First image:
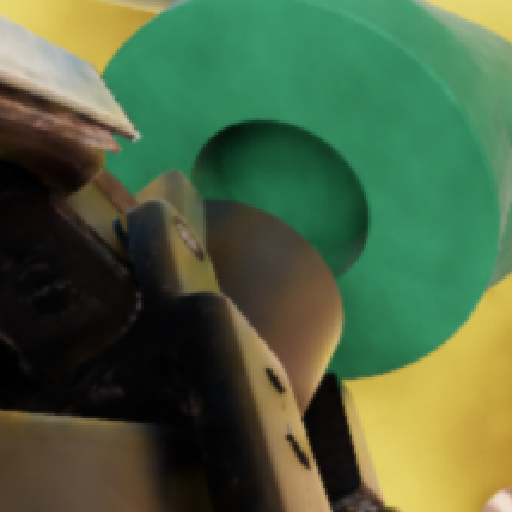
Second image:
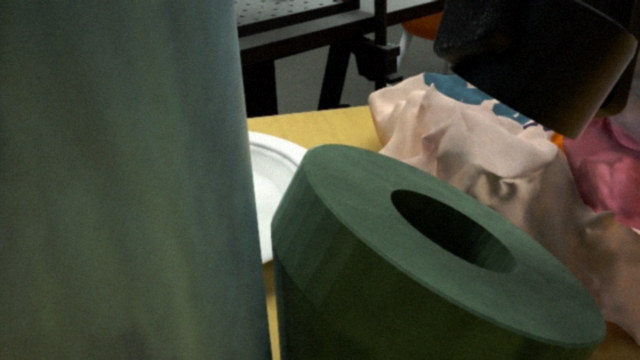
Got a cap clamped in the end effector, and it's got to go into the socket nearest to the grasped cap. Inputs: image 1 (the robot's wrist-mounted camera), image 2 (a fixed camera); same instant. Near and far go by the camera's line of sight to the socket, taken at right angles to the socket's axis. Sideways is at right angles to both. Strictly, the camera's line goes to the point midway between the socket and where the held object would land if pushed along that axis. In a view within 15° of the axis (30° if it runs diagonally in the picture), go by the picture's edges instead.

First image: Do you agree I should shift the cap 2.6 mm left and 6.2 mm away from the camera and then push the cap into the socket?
Yes. It's already straight, so go ahead.
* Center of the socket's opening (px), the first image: [277, 207]
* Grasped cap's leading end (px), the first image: [235, 295]
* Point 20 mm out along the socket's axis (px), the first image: [241, 260]
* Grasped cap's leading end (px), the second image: [511, 103]
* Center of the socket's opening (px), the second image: [453, 228]
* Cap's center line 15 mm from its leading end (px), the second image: [545, 52]
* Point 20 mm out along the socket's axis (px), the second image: [493, 165]
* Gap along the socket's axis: 35.6 mm
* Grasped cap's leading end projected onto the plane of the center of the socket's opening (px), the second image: [442, 215]
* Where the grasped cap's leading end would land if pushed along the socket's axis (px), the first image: [302, 193]
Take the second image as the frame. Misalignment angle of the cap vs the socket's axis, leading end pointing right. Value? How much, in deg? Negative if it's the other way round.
-1
